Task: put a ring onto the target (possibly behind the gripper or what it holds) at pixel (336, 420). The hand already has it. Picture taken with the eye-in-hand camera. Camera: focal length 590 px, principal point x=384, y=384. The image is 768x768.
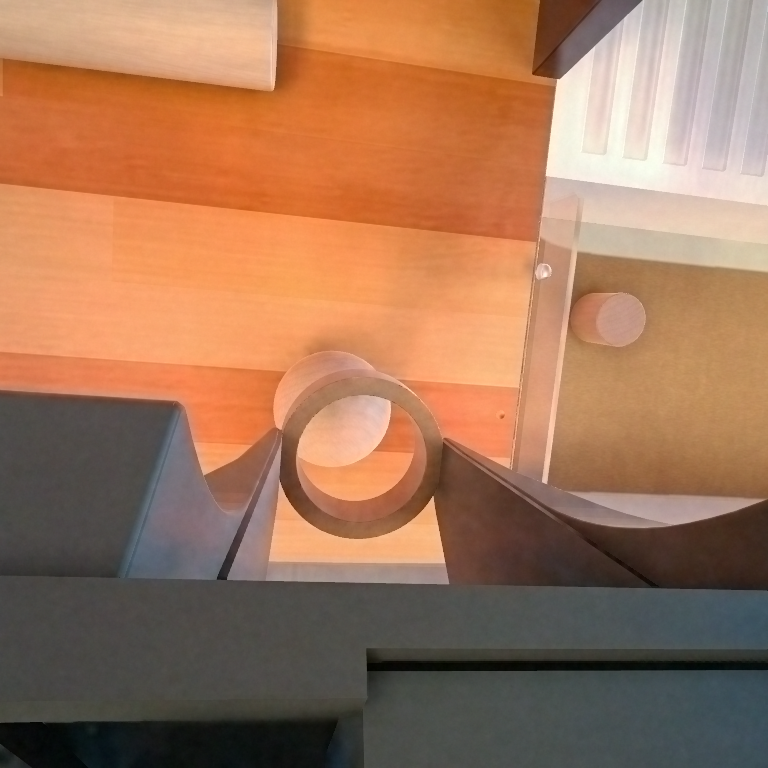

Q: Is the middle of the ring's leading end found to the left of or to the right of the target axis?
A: Right
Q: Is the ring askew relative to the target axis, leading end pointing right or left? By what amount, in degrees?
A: Right, 0.5°
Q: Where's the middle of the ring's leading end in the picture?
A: x=356, y=444
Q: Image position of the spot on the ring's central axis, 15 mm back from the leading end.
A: x=362, y=459
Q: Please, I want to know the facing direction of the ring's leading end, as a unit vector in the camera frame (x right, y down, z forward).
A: [-0.13, -0.15, 0.98]
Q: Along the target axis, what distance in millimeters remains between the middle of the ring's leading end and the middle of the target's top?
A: Can't tell exactly when looking along the axis: probably 18 to 38 mm. A side view would settle it.
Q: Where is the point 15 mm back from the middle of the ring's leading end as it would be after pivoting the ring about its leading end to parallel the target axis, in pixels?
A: x=362, y=459
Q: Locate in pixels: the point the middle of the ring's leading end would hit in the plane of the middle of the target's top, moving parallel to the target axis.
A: x=347, y=421
